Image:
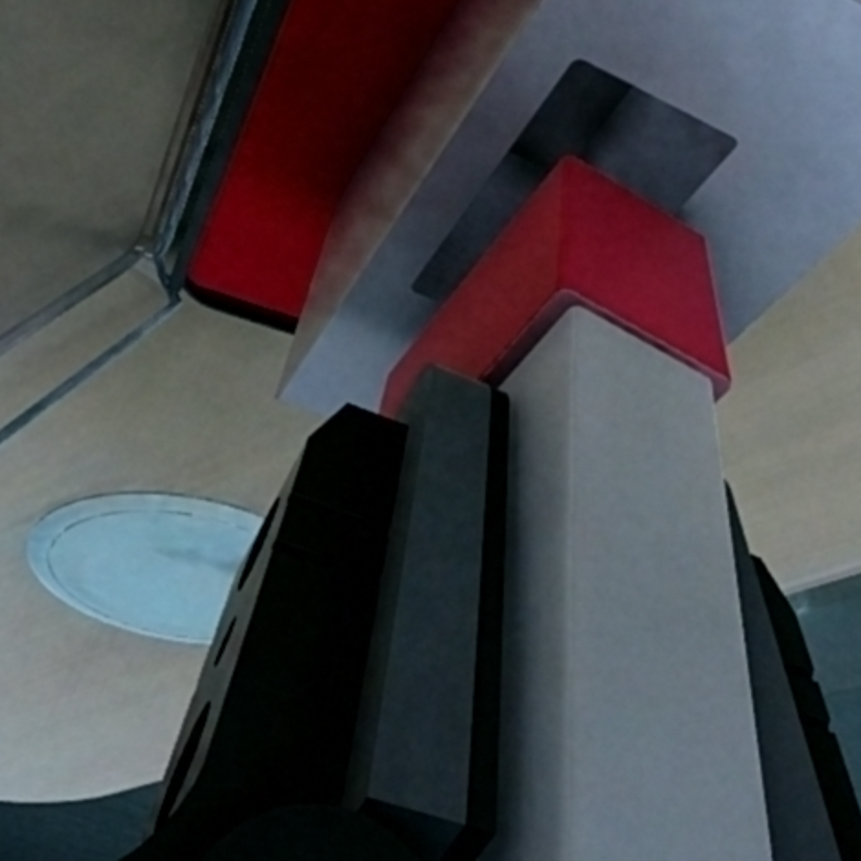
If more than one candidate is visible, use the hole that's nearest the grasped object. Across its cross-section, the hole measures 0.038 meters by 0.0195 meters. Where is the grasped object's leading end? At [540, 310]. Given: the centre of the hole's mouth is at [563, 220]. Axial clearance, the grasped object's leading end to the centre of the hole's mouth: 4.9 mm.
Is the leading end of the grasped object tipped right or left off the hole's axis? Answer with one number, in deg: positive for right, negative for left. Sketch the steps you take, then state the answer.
Leading end at [540, 310]
50 mm back along its center line: [507, 794]
If it were straight, that would be at [503, 847]
The difference has a component of 2.1 px right
At about 14.69 px/mm, that's 2.1 / 14.69 = 0.1 mm
Its tail end leans asin(0.1 / 50) = 0° that way
Answer: 0
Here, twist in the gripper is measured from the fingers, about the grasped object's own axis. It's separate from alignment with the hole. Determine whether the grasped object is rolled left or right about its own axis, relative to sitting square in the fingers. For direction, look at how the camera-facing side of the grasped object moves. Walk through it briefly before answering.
Across its leading end, its midline runs from [469, 272] to [607, 347]
Square in the fingers, that would run from [464, 278] to [612, 341]
So it's rolled about 7° right
Answer: Right
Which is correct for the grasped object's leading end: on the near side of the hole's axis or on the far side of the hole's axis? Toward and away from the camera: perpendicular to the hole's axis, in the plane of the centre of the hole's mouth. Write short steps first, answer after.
Leading end at [540, 310], hole at [563, 220]
Gap along the axis ≈ 4.9 mm
Pushed straight in, it lands at [542, 278]
Its miss has a component of 59.1 px to the far side
Scale that way ≈ 6.38 px/mm
Offset = 59.1 / 6.38 = 9.3 mm
Answer: Far side
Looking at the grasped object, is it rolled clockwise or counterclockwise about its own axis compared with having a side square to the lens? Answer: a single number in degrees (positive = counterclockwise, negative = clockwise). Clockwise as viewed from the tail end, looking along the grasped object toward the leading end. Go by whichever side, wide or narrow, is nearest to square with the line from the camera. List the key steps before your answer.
Across its leading end, its midline runs from [469, 272] to [607, 347]
Square to the camera, that would run from [456, 306] to [622, 315]
So it's rolled about 31° clockwise
Answer: -31
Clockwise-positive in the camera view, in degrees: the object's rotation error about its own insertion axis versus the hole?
4°
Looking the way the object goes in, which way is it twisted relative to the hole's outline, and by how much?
Clockwise, 4°
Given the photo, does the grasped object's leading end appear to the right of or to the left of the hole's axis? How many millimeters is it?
2.0 mm left
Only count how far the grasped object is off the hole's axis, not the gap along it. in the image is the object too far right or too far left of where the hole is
too far left
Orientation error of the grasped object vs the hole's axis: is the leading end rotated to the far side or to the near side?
Far side
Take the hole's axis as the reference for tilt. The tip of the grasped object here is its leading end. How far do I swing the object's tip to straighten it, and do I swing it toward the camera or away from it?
9°, toward the camera
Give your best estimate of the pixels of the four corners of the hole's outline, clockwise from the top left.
[576, 55], [741, 141], [553, 347], [408, 289]
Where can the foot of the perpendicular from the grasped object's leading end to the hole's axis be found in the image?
[562, 252]
